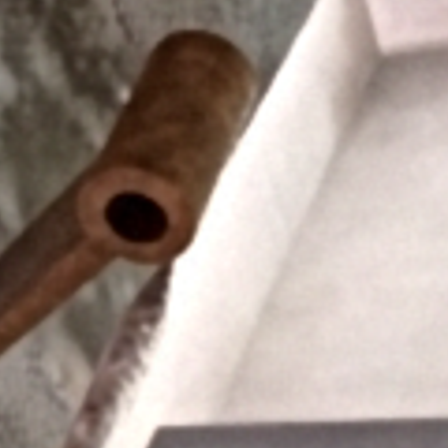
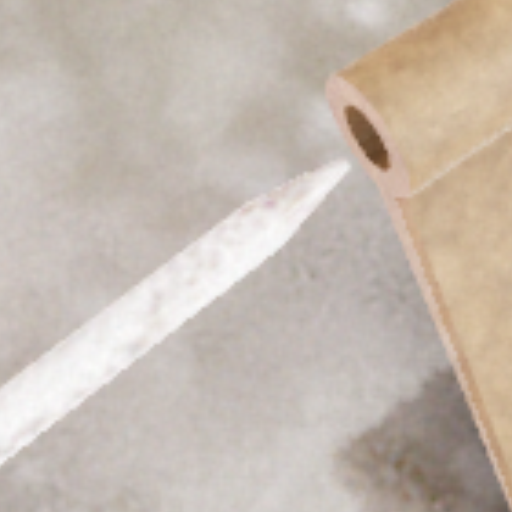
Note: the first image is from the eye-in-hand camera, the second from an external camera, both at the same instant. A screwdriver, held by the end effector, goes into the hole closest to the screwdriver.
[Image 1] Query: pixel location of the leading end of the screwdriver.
[170, 262]
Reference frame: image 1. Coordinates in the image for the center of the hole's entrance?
[136, 218]
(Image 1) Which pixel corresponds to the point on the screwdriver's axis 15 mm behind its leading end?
[123, 366]
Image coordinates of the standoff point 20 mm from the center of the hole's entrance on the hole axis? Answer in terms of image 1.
[76, 345]
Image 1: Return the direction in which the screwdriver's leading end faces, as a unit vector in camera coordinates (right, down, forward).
[0.36, -0.68, 0.64]
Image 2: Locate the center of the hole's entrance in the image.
[367, 137]
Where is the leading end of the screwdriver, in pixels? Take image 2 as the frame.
[345, 162]
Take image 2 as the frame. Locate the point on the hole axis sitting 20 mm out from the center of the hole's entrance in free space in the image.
[180, 257]
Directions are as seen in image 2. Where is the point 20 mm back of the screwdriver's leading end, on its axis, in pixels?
[156, 305]
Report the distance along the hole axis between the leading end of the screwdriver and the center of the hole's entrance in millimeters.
4.5 mm
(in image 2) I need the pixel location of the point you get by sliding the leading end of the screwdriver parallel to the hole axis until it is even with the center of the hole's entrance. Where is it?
[386, 136]
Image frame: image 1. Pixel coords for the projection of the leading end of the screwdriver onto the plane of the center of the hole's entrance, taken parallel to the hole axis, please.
[181, 235]
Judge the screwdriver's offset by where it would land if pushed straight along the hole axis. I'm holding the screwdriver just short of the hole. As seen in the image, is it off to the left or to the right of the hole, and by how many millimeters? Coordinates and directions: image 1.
To the right, 5.2 mm
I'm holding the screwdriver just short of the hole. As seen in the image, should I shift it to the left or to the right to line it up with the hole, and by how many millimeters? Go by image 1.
To the left, 5.2 mm
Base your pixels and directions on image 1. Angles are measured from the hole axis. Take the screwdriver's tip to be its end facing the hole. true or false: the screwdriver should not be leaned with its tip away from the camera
false
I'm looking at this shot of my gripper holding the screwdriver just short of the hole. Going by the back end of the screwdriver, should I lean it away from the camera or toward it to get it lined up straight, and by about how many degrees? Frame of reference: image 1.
Toward the camera, 4°
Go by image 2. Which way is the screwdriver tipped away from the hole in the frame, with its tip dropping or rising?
rising
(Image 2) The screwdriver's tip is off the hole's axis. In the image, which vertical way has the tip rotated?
Up
